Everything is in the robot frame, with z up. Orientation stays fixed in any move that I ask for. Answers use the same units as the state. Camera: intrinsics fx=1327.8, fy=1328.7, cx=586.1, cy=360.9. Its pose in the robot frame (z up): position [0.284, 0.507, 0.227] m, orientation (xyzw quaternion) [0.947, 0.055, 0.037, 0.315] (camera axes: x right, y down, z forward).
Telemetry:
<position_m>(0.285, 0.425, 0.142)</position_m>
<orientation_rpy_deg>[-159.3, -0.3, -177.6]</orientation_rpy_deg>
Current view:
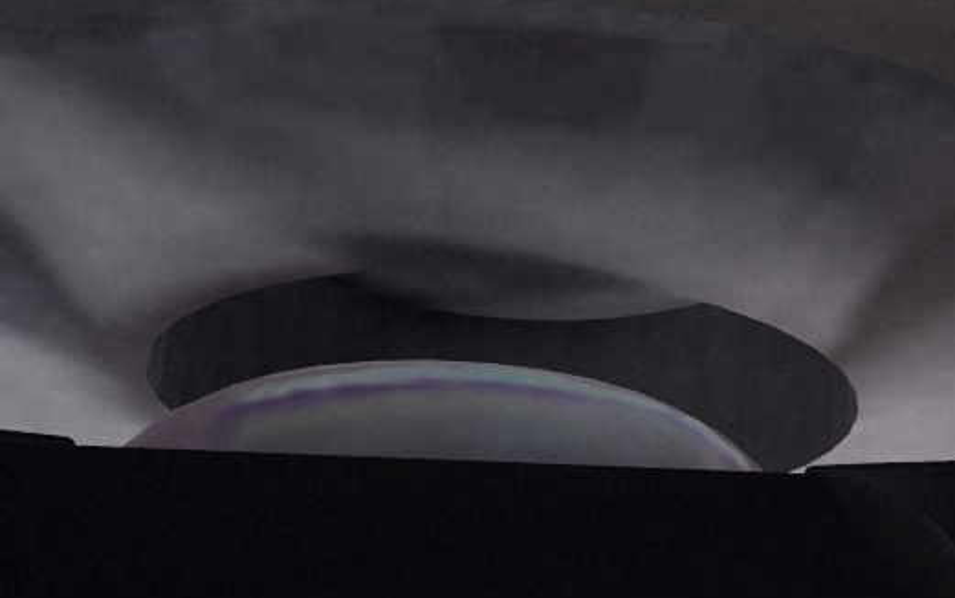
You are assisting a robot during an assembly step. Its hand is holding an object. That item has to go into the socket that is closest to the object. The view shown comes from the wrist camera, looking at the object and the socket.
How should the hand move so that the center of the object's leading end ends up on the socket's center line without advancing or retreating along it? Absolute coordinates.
(0.290, 0.421, 0.139)
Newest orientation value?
[-159.3, -0.3, -177.6]
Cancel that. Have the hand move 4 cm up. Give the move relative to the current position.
(0.000, 0.000, 0.040)
